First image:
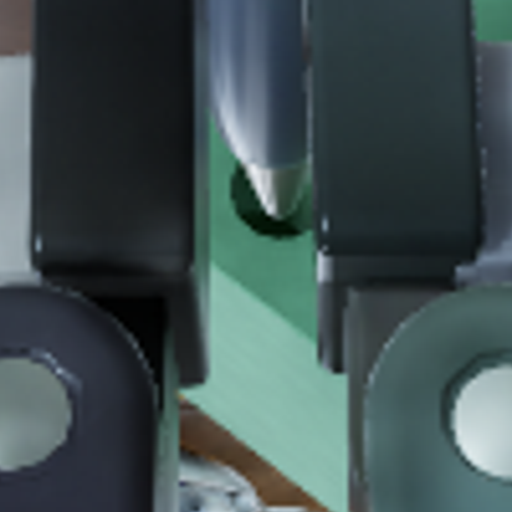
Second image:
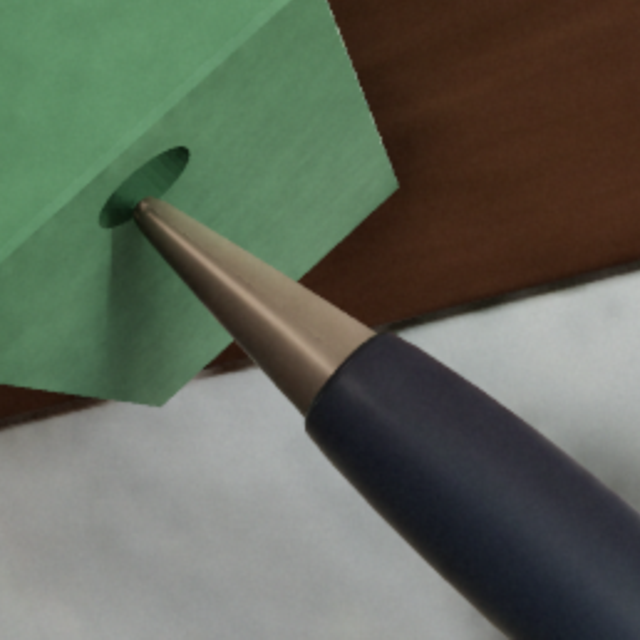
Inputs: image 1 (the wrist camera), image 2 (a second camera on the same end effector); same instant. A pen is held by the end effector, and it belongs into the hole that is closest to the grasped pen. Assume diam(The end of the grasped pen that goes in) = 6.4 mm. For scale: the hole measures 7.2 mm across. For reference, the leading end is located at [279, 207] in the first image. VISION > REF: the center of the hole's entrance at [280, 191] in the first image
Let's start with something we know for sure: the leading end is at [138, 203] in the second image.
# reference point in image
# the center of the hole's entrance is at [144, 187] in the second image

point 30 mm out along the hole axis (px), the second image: [475, 545]
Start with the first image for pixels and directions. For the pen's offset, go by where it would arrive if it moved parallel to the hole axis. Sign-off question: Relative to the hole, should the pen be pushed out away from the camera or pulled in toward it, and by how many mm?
Out away from the camera, 1.6 mm
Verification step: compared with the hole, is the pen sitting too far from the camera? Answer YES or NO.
NO
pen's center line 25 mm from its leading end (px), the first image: [280, 70]
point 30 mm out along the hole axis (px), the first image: [328, 39]
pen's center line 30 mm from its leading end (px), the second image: [511, 530]
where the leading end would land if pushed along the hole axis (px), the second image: [128, 193]
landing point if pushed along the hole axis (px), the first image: [278, 211]
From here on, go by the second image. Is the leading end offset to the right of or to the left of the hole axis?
left
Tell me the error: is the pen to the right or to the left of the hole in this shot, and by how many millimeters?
To the left, 0.9 millimeters
